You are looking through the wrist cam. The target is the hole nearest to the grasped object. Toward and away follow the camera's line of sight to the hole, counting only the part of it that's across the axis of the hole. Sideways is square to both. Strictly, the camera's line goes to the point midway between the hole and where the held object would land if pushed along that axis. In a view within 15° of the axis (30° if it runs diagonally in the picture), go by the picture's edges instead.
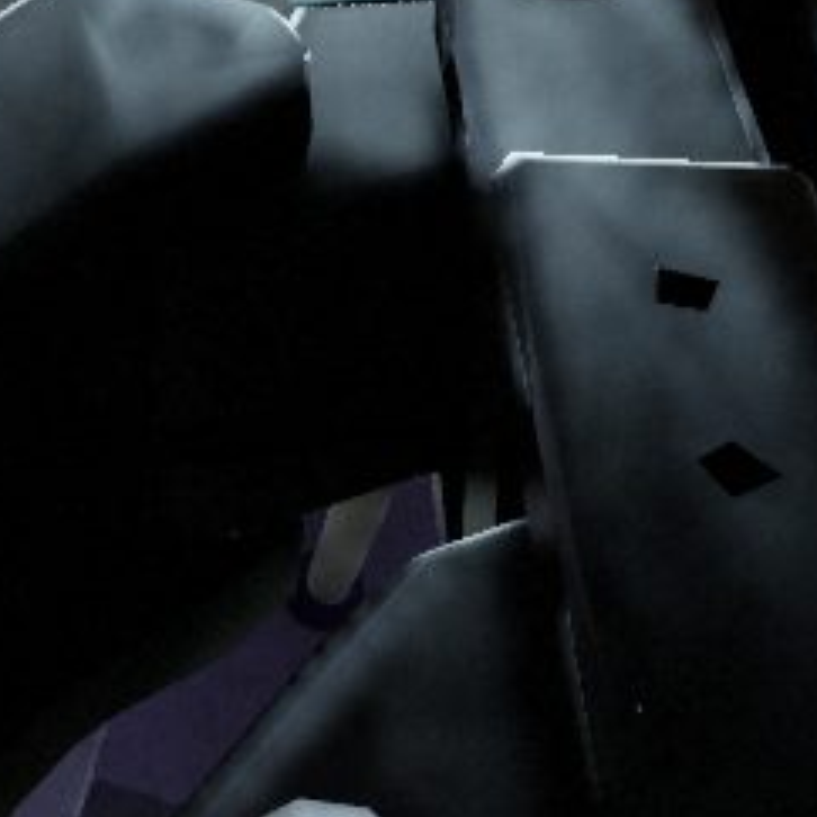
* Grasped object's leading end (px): [328, 583]
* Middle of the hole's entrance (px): [322, 591]
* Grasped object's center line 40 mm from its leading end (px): [356, 512]
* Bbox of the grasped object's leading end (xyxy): [306, 560, 350, 606]
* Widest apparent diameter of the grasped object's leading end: 47 px
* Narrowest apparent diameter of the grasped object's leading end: 44 px
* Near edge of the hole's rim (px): [307, 628]
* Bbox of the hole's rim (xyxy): [279, 550, 365, 632]
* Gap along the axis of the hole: 5.2 mm
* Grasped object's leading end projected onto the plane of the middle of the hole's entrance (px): [319, 605]
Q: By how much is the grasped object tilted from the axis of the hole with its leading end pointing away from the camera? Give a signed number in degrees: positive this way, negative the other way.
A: 21
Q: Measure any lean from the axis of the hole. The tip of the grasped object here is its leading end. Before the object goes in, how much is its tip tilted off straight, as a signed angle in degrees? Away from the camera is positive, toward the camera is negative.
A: +21°
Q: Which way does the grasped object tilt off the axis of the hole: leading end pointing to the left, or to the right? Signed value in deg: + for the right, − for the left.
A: 0
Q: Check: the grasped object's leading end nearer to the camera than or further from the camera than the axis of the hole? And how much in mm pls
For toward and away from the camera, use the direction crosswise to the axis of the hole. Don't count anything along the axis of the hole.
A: Nearer, 2.0 mm
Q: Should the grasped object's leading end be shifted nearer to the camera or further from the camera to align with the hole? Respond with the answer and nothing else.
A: Further
